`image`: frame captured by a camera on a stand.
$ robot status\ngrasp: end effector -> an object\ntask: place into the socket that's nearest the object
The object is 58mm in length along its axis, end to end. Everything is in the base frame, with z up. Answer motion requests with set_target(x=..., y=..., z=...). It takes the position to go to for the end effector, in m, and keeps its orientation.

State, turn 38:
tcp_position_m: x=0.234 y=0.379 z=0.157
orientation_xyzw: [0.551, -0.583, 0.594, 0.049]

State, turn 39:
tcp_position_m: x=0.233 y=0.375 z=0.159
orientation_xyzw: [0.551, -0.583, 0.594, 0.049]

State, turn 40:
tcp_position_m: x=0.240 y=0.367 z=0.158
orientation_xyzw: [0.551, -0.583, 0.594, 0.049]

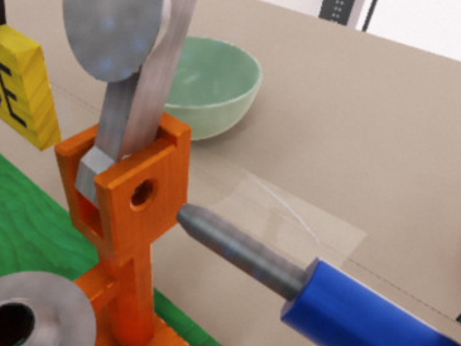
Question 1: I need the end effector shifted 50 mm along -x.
set_target(x=0.190, y=0.367, z=0.158)
